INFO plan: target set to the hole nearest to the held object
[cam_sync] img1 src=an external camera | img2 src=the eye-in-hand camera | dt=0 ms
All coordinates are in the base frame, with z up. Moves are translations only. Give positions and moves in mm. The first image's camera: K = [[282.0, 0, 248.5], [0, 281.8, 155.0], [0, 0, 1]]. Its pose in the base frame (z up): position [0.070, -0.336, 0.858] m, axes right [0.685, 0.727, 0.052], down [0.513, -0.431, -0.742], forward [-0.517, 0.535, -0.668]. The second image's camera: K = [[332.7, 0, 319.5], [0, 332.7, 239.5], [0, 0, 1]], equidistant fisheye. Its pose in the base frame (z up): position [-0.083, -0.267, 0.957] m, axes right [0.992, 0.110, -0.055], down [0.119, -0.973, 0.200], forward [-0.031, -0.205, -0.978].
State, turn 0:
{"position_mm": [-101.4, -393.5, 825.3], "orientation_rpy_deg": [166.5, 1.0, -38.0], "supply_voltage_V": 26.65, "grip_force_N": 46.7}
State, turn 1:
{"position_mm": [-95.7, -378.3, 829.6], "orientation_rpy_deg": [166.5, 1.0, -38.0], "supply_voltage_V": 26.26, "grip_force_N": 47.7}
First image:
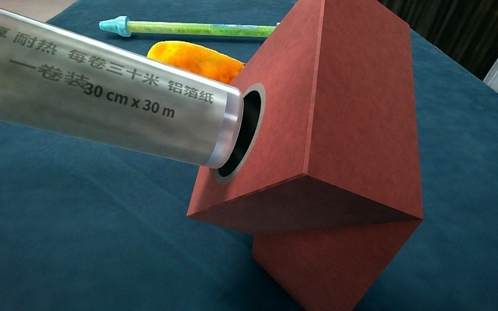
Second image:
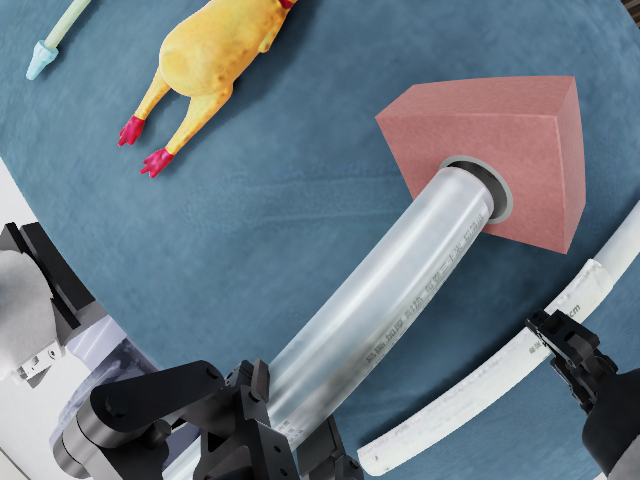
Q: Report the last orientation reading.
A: [166.5, 1.0, -38.0]
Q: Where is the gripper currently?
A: [-95.7, -378.3, 829.6]
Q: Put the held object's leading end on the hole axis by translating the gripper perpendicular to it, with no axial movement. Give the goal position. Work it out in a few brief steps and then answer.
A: Now at [-95.7, -378.3, 829.6]
Move by [3.1, -1.4, 1.8]
x: -95.7 + 3.1 = -92.6
y: -378.3 - 1.4 = -379.7
z: 829.6 + 1.8 = 831.4
Final answer: [-92.6, -379.7, 831.4]
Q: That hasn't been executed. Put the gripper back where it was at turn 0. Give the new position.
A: [-101.4, -393.5, 825.3]
